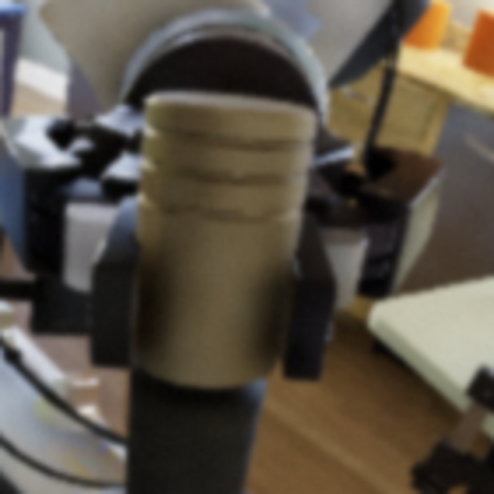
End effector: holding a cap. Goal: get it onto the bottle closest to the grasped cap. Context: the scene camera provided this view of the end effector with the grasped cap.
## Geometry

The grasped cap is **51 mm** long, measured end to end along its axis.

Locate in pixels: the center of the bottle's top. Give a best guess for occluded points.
(198, 373)

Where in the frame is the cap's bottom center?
(205, 354)

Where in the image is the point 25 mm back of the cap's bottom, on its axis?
(216, 236)

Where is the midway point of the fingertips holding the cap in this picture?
(210, 328)

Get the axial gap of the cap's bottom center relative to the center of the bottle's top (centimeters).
0.5

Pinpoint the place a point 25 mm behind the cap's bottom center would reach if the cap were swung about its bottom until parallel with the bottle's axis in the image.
(223, 246)

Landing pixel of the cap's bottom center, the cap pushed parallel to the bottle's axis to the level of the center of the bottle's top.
(203, 371)

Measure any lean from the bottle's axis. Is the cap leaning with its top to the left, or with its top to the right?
Top to the left

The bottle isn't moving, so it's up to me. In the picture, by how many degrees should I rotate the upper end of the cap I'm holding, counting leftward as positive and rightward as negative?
-4°

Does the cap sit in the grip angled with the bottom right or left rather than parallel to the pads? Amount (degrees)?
0°

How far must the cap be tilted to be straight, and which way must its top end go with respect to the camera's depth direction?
11 degrees, top end toward the camera

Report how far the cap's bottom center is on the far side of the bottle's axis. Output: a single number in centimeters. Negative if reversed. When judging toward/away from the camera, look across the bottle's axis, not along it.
0.1

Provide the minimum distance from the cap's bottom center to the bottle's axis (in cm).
0.1
